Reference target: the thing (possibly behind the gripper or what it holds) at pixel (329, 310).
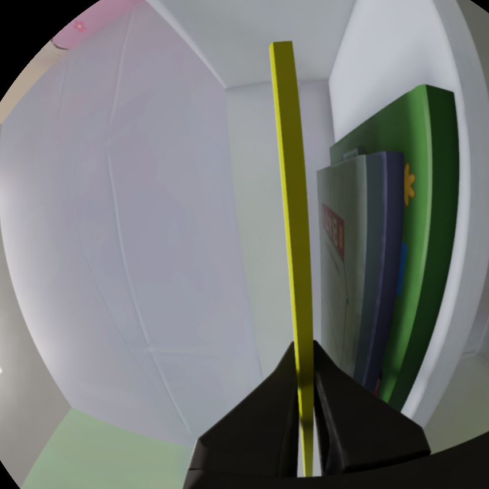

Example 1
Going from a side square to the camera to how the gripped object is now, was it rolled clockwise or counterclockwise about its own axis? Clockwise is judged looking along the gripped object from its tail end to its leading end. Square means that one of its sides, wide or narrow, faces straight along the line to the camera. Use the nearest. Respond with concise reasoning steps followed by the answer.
Across its leading end, its midline runs from (292, 118) to (308, 400)
Square to the camera, that would run from (293, 151) to (311, 442)
So it's rolled about 28° clockwise
So: clockwise

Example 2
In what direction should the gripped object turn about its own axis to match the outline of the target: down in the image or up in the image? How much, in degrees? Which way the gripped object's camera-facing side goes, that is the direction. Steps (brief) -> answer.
Across its leading end, its midline runs from (292, 118) to (308, 400)
Matched to the target, that would run from (292, 117) to (308, 398)
So it's rolled about 1° up in the image
So: 1 deg down

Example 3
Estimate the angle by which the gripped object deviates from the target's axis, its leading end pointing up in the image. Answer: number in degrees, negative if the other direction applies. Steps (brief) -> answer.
Leading end at (304, 296)
10 mm back along its center line: (289, 297)
If it were straight, that would be at (289, 297)
The difference has a component of 0.1 px down in the image
At about 1.5 px/mm, that's 0.1 / 1.5 = 0.1 mm
Its tail end leans asin(0.1 / 10) = 1° that way, so its leading end points up in the image
So: 1

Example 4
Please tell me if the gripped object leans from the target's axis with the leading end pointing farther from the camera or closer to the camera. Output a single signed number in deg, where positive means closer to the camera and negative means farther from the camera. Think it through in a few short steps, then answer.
If it were straight, the gripped object would be seen about 90° from end-on
It's seen about 89° from end-on
Its tail end leans 90 - 89 = 1° closer to the camera, so its leading end points farther from the camera
So: -1
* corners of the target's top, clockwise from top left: (315, 170), (357, 153), (333, 461), (321, 346)
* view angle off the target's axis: 84 deg
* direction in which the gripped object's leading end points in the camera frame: [1.00, -0.06, -0.06]
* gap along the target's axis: 17.2 mm
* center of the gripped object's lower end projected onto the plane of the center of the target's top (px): (330, 295)
